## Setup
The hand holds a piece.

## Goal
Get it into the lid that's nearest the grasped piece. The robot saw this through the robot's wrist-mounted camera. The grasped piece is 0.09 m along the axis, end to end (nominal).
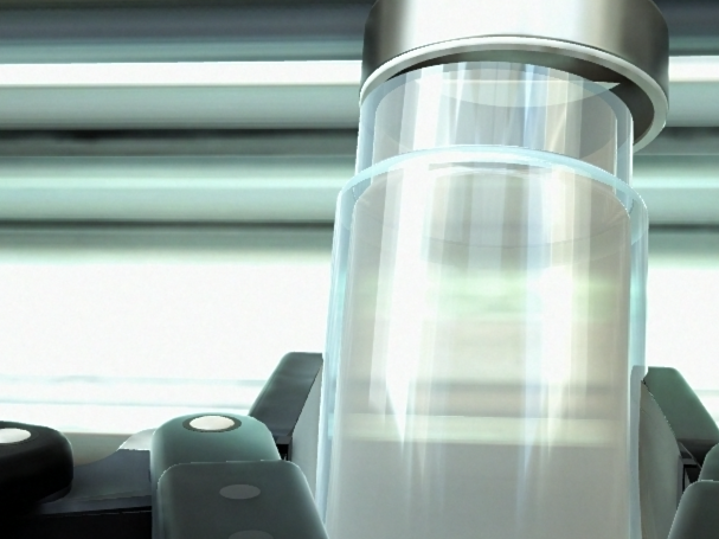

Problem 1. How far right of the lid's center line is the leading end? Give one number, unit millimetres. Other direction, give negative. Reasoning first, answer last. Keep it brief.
Leading end at [495, 123], lid at [512, 115]
Gap along the axis ≈ 2.2 mm
Pushed straight in, it lands at [496, 109]
Its miss has a component of 16.1 px left
Scale that way ≈ 7.0 px/mm
Offset = 16.1 / 7.0 = 2.3 mm
So: -2.3
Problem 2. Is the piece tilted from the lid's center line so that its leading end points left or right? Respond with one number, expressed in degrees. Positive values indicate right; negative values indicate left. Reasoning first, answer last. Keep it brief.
Leading end at [495, 123]
50 mm back along its center line: [480, 477]
If it were straight, that would be at [480, 476]
The difference has a component of 0.6 px left
At about 7.78 px/mm, that's 0.6 / 7.78 = 0.1 mm
Its back end leans asin(0.1 / 50) = 0° that way
So: 0
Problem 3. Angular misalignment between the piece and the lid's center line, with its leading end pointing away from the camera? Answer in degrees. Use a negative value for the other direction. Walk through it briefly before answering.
If it were straight, the piece would be seen about 65° from end-on
It's seen about 65° from end-on
Its back end leans 65 - 65 = 0°
So: 0
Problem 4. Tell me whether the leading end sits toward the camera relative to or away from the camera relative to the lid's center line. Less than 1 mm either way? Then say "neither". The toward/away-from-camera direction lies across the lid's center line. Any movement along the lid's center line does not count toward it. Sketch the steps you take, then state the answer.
Leading end at [495, 123], lid at [512, 115]
Gap along the axis ≈ 2.2 mm
Pushed straight in, it lands at [496, 109]
Its miss has a component of 6.3 px toward the camera
Scale that way ≈ 3.05 px/mm
Offset = 6.3 / 3.05 = 2.1 mm
So: Toward
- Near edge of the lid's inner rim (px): [515, 47]
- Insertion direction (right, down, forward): [0.06, -0.94, 0.33]
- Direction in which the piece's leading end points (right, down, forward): [0.06, -0.94, 0.33]
